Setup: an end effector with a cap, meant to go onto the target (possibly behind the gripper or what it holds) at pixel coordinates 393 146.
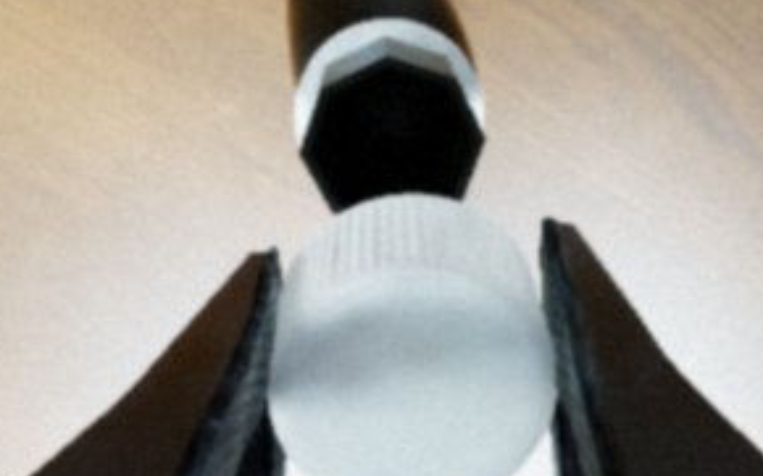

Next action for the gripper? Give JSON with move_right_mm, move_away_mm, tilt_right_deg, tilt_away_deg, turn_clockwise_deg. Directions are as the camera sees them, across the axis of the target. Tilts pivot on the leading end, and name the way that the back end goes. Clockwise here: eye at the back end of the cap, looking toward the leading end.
{"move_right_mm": 0.1, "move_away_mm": -14.5, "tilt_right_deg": 1, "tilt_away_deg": -2, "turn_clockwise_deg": 0}
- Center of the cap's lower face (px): [409, 311]
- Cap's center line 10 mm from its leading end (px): [412, 362]
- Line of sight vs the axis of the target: 19°
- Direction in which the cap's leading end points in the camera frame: [-0.08, -0.27, 0.96]
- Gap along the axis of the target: 18.1 mm
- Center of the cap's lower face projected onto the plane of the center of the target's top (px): [402, 244]
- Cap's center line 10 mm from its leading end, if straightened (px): [413, 359]
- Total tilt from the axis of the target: 2°
